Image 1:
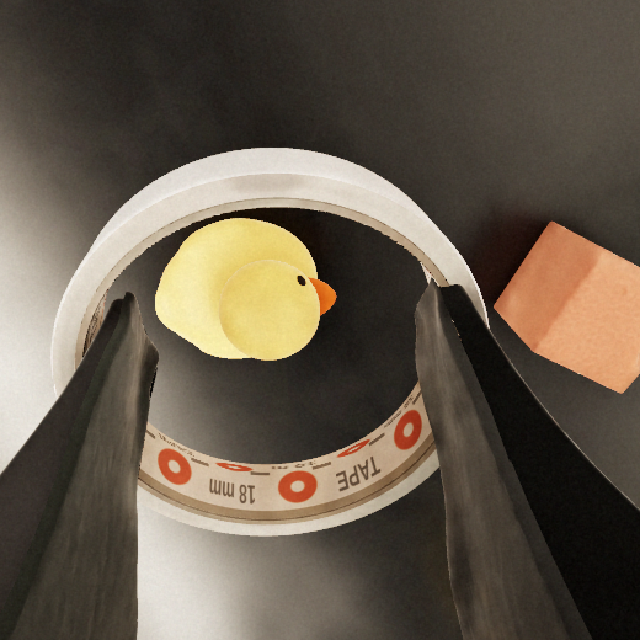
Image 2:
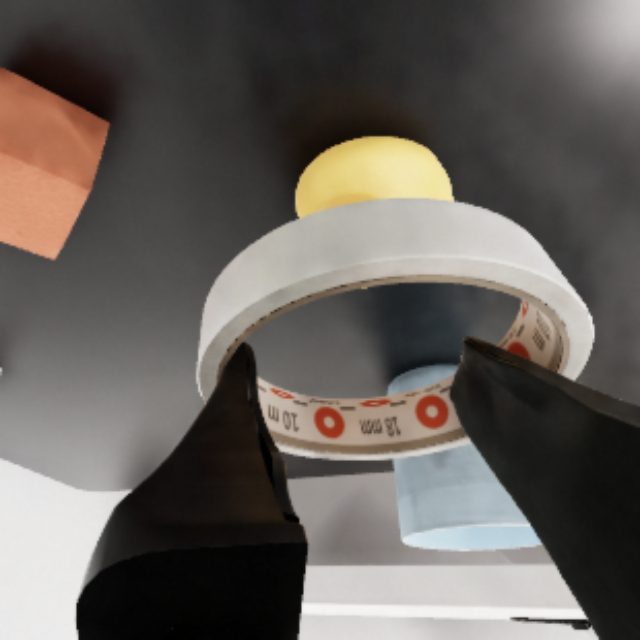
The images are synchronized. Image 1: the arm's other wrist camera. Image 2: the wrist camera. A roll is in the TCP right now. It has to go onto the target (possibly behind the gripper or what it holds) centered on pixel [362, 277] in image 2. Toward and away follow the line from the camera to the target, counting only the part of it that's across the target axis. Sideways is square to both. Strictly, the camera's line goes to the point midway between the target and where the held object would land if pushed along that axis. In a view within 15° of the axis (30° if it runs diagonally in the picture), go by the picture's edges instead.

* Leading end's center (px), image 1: [272, 339]
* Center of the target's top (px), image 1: [269, 330]
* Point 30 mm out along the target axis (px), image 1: [273, 391]
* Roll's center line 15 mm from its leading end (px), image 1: [276, 378]
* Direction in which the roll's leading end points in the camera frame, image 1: [-0.08, -0.45, 0.89]
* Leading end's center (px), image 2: [365, 328]
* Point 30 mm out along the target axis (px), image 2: [385, 376]
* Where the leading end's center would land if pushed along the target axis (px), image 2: [356, 286]
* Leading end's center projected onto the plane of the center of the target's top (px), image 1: [271, 315]

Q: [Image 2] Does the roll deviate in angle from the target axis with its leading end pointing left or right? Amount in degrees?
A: Left, 1°

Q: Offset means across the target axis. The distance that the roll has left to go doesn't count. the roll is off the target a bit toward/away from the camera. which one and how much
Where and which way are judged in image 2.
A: away, 4 mm

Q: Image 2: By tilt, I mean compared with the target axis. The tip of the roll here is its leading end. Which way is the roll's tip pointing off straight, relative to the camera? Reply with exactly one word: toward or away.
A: away

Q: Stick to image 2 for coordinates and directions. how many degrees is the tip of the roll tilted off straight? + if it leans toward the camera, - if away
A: -6°
